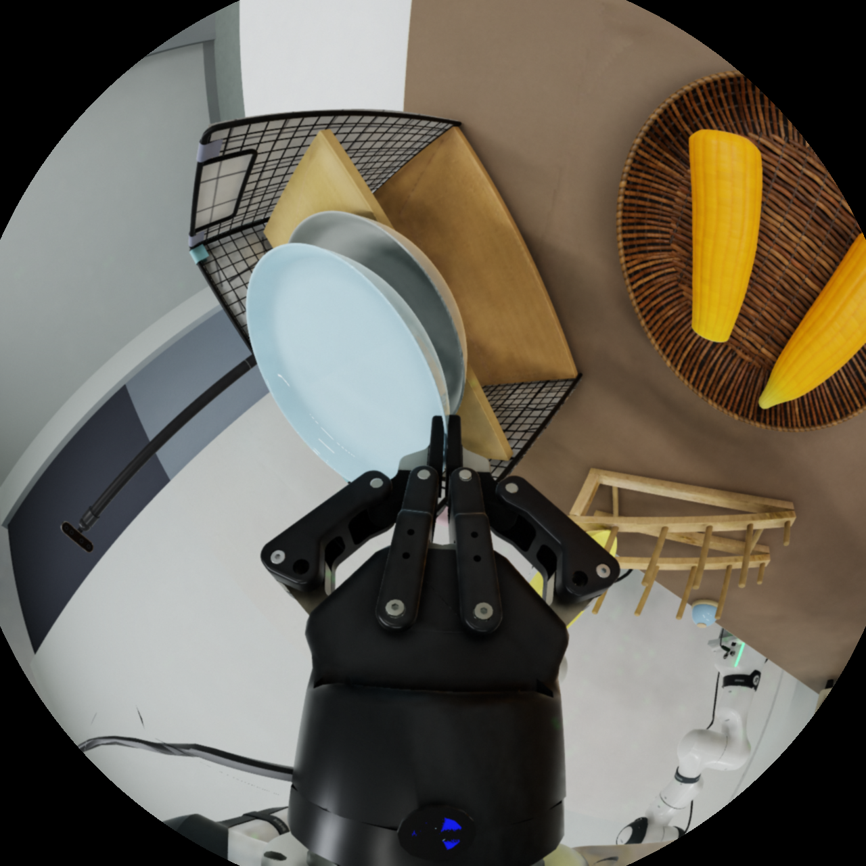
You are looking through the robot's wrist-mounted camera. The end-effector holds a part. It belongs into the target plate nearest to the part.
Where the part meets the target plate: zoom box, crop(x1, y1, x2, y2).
crop(180, 110, 570, 500)
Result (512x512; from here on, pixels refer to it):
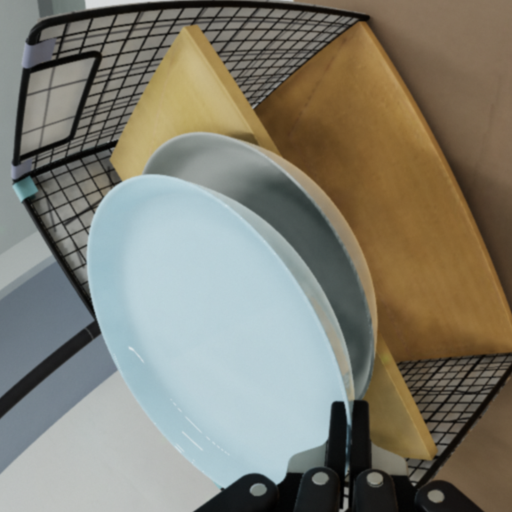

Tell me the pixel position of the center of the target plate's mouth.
(232, 294)

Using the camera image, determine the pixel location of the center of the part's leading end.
(221, 343)

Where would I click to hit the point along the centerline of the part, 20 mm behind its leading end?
(192, 363)

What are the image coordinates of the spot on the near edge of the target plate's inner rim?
(326, 222)

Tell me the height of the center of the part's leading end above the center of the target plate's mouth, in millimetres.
27.5 mm

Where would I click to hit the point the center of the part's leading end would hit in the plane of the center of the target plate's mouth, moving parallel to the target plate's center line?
(258, 315)

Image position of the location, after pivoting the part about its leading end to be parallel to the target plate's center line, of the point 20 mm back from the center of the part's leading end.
(191, 366)

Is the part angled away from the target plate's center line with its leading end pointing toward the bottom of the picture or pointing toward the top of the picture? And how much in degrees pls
Down, 4.0°

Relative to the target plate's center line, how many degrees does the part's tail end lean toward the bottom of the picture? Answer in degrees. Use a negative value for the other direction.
-4.0

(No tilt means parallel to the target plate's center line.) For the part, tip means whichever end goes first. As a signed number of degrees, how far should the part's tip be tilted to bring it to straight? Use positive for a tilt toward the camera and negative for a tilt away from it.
+7.3°

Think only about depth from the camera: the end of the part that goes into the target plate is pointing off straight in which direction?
Away from the camera

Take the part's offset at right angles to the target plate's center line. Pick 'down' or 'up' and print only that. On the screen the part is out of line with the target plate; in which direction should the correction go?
up

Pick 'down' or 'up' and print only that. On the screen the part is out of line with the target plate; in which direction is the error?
down

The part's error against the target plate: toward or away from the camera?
Toward
